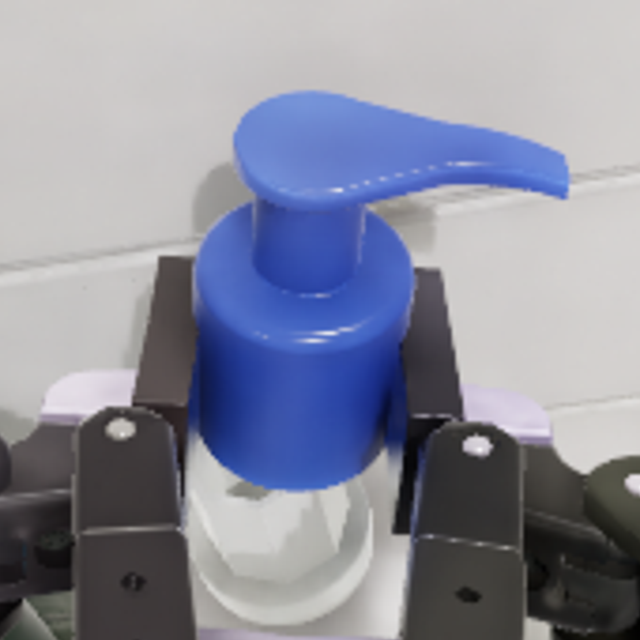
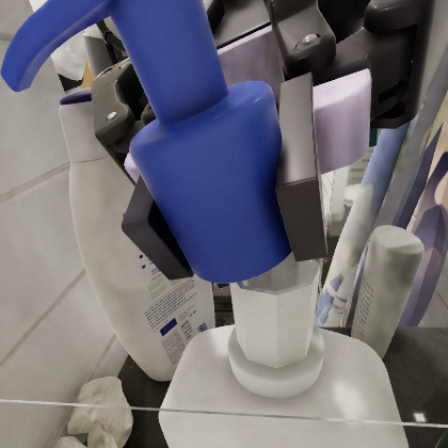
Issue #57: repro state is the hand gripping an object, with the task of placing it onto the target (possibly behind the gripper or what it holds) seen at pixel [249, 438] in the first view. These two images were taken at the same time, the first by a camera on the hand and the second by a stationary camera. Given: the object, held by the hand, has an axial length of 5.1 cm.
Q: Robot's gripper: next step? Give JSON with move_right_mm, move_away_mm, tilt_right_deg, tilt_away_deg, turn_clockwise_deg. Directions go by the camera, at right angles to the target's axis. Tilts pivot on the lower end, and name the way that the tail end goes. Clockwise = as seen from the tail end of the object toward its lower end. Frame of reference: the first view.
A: {"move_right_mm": -7.7, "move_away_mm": 2.3, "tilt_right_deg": -13, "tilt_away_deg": -6, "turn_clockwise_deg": 0}
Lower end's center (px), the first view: (293, 411)
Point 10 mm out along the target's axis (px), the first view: (237, 405)
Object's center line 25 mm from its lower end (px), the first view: (302, 293)
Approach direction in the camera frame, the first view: [0.17, 0.48, 0.86]
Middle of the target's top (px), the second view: (273, 267)
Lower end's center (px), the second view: (242, 243)
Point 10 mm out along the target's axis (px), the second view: (273, 233)
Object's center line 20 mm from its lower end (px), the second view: (215, 169)
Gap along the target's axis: 7.2 mm
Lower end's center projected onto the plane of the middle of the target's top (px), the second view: (244, 267)
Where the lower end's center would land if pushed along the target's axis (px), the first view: (300, 435)

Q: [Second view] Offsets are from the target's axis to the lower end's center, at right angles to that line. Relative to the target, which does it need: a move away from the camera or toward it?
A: toward

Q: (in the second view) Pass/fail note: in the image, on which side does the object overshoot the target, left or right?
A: Left
